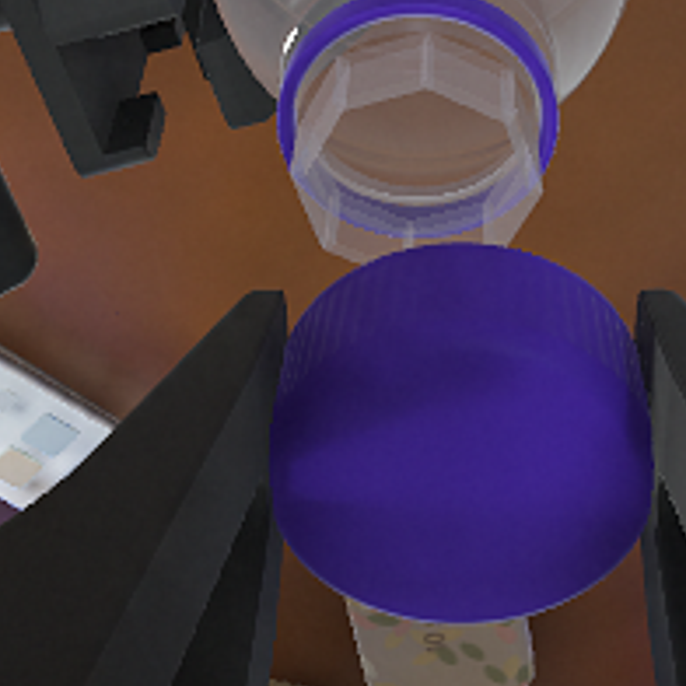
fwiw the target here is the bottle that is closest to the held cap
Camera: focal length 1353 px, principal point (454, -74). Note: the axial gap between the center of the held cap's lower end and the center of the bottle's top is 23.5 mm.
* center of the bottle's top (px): (417, 184)

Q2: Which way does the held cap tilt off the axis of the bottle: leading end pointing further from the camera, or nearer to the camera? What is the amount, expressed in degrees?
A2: further, 1 degree
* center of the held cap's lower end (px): (460, 385)
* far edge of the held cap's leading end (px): (459, 516)
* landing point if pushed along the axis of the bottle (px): (457, 207)
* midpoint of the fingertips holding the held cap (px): (461, 348)
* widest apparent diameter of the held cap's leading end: 360 px
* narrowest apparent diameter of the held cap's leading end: 274 px
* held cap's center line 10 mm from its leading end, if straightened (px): (462, 483)
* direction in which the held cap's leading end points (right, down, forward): [0.00, -0.42, 0.91]

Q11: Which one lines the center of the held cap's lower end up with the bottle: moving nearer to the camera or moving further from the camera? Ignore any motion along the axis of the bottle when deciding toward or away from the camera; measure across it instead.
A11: nearer
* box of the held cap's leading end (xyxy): [280, 241, 640, 515]
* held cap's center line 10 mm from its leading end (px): (461, 482)
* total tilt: 1 degree
